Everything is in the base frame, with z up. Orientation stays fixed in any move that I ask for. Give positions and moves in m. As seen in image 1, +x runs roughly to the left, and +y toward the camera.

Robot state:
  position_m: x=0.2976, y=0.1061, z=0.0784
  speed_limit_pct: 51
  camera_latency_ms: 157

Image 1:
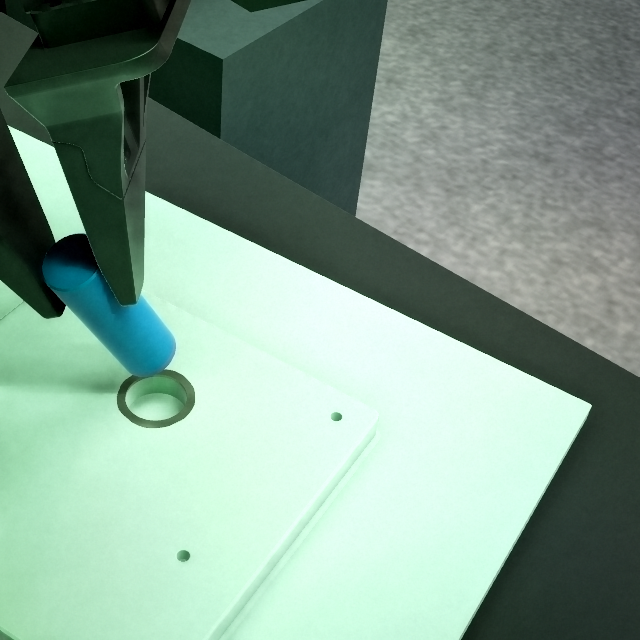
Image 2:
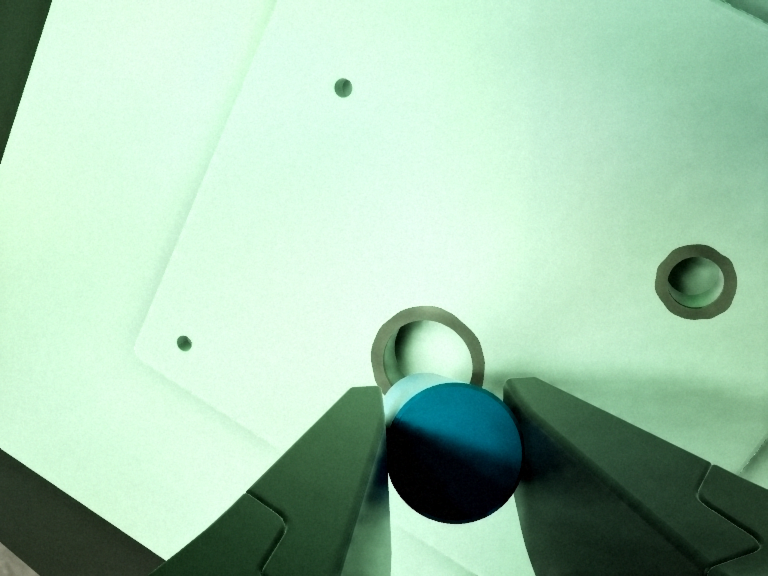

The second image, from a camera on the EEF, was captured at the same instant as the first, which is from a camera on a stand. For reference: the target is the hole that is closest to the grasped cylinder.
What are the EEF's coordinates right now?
x=0.2976, y=0.1061, z=0.0784

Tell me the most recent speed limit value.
51%
